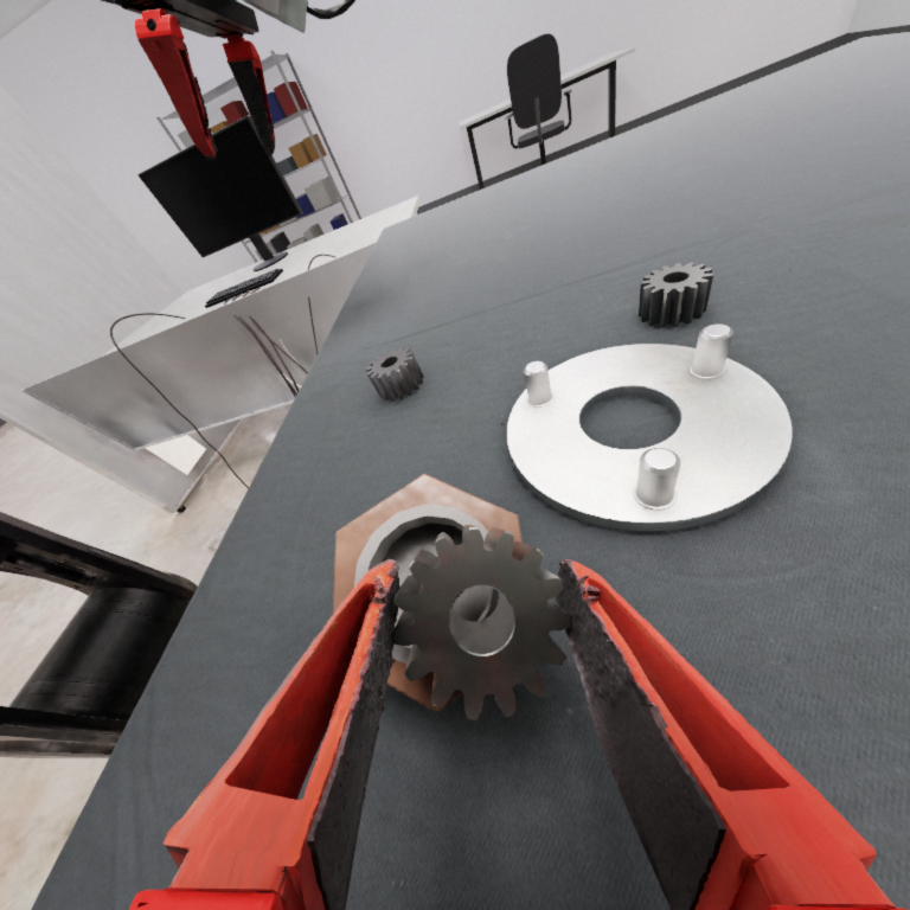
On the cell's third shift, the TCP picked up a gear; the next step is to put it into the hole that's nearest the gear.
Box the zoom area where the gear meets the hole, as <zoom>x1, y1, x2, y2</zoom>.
<zoom>280, 410, 660, 790</zoom>
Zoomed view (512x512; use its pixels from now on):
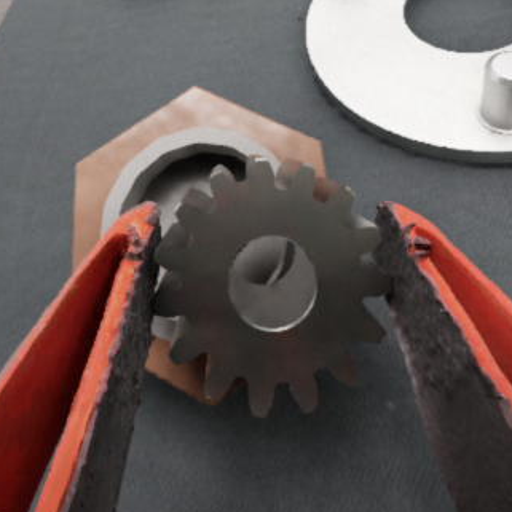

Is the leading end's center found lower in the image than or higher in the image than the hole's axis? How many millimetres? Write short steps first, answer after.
Leading end at (261, 249), hole at (202, 228)
Gap along the axis ≈ 8.9 mm
Pushed straight in, it lands at (261, 248)
Its miss has a component of 19.6 px down in the image
Scale that way ≈ 4.32 px/mm
Offset = 19.6 / 4.32 = 4.5 mm
Final answer: lower, 4.5 mm

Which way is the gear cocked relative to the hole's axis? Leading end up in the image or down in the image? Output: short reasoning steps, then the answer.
Leading end at (261, 249)
20 mm back along its center line: (269, 273)
If it were straight, that would be at (263, 252)
The difference has a component of 21.3 px down in the image
At about 5.85 px/mm, that's 21.3 / 5.85 = 3.6 mm
Its back end leans asin(3.6 / 20) = 10° that way, so its leading end points up in the image
Final answer: up
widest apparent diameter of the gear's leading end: 195 px
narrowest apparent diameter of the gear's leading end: 184 px
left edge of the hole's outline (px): (116, 228)
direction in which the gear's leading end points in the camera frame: [-0.02, 0.18, 0.98]
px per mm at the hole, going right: 4.0
